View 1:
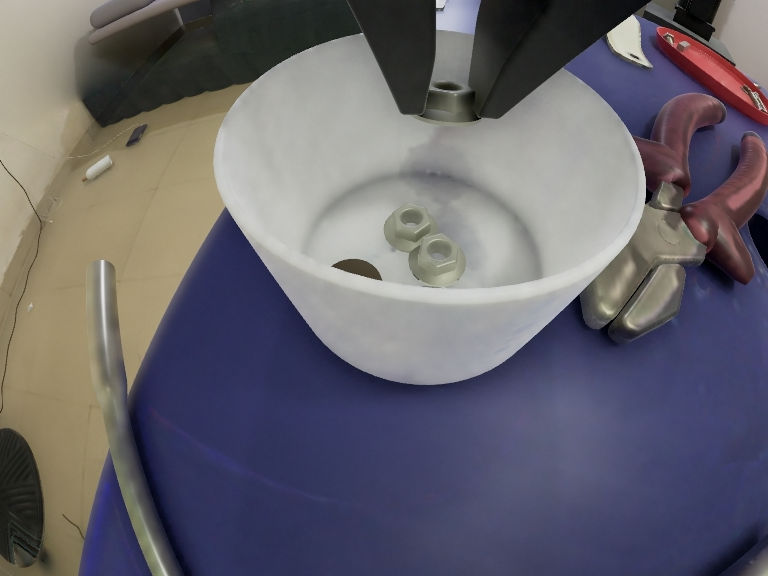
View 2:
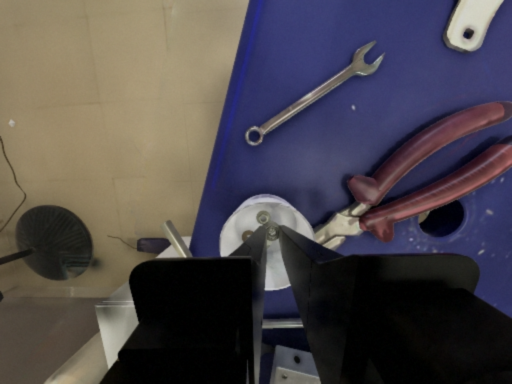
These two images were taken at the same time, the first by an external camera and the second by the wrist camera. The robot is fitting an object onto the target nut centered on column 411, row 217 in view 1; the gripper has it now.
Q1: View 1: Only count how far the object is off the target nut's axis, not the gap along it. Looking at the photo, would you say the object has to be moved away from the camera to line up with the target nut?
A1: No
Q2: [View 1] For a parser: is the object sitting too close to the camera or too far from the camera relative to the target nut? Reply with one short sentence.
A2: It is too far from the camera.
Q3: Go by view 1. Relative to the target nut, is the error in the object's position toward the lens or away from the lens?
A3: Away from the lens
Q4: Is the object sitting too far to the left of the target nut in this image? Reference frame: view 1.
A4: No
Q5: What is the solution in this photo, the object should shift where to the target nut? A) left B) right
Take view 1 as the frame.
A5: A
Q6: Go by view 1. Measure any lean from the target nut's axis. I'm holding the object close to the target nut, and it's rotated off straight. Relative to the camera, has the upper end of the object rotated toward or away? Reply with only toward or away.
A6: away
